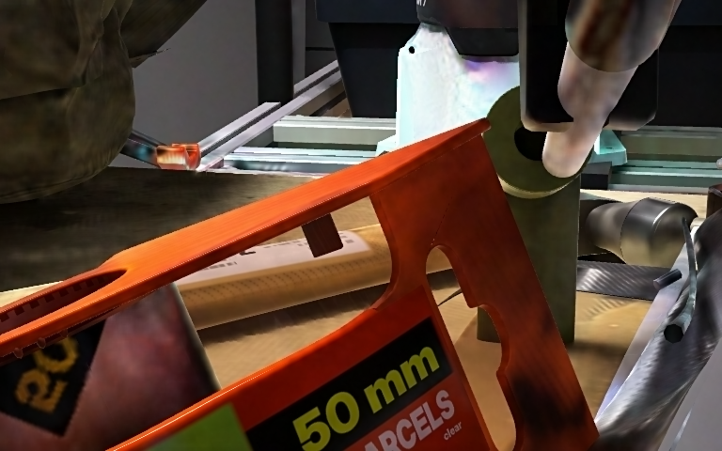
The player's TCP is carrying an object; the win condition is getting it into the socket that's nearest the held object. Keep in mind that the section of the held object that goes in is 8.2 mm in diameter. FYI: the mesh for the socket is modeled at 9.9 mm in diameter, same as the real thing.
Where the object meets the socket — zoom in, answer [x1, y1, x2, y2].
[480, 90, 660, 270]
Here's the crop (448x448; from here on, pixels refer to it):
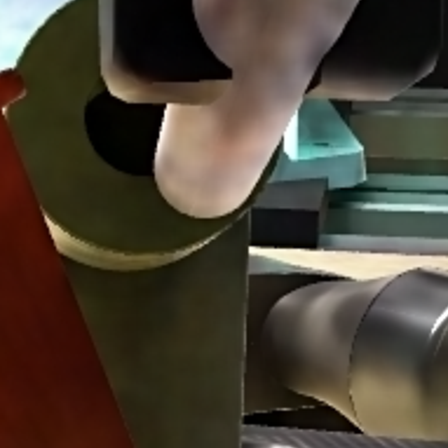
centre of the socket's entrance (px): x=144, y=116
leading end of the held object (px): x=205, y=167
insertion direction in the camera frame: [0.08, 0.03, 1.00]
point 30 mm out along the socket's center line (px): x=171, y=75
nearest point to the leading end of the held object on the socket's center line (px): x=150, y=107
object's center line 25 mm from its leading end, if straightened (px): x=235, y=139
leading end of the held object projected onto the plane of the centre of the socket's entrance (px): x=197, y=175
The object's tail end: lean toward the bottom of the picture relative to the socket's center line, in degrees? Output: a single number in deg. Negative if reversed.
-1.5
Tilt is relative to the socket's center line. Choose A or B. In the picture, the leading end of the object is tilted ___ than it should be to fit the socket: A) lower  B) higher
A
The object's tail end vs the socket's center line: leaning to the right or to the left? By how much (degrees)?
2.5° left
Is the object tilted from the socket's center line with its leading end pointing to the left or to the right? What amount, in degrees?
2.5° right
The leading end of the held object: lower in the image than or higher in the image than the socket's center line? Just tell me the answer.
lower
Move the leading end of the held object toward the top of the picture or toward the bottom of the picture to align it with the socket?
up
